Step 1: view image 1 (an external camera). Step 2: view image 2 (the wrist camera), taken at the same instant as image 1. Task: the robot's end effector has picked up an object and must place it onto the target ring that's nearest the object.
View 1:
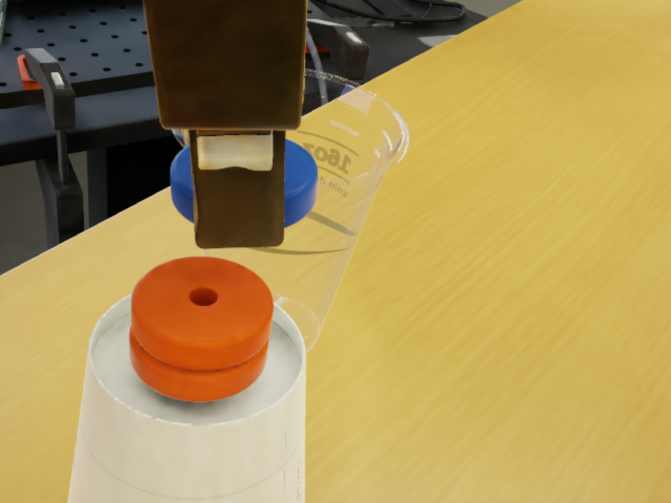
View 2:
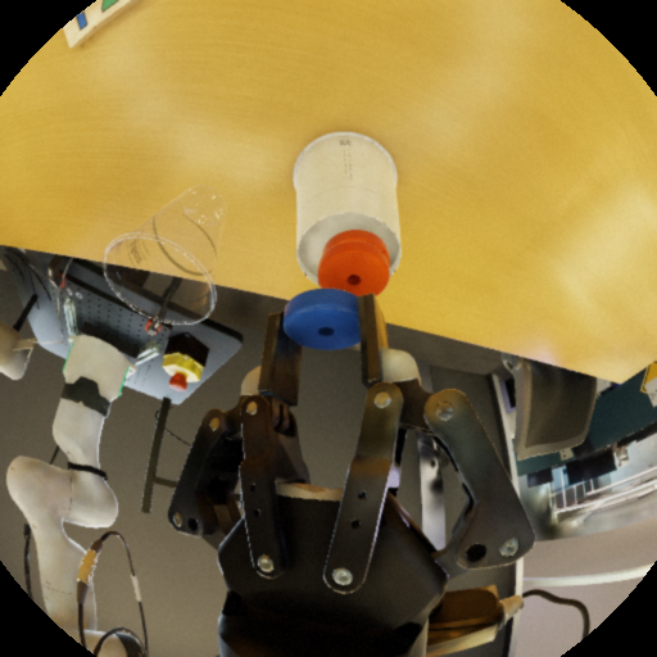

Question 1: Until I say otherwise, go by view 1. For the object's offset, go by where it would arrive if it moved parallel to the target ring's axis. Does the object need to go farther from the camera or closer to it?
Closer to the camera, by 10.7 mm.
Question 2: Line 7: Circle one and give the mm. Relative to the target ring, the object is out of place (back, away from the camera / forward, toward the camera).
Back, away from the camera, 10.7 mm
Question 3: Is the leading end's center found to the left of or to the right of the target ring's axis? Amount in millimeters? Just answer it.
Right, 8.7 mm
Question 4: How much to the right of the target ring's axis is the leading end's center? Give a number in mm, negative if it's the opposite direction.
8.7
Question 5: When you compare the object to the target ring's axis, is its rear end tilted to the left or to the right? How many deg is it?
Left, 5°
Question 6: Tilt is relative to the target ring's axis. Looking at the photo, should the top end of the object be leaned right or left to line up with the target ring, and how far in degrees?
Right, 5°
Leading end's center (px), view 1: (244, 197)
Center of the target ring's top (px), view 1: (203, 295)
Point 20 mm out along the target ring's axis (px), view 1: (207, 234)
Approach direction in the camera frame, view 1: [-0.13, 0.80, 0.59]
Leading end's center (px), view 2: (327, 312)
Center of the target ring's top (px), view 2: (353, 280)
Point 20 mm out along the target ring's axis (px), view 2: (355, 310)
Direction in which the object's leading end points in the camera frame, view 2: [0.02, -0.86, 0.51]
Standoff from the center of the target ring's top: 25.1 mm
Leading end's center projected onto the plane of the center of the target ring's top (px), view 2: (328, 273)
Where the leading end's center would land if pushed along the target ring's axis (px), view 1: (237, 273)
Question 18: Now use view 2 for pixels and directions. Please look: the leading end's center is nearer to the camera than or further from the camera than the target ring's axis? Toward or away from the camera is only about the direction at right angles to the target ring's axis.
Nearer
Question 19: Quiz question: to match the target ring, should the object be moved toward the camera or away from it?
Away from it
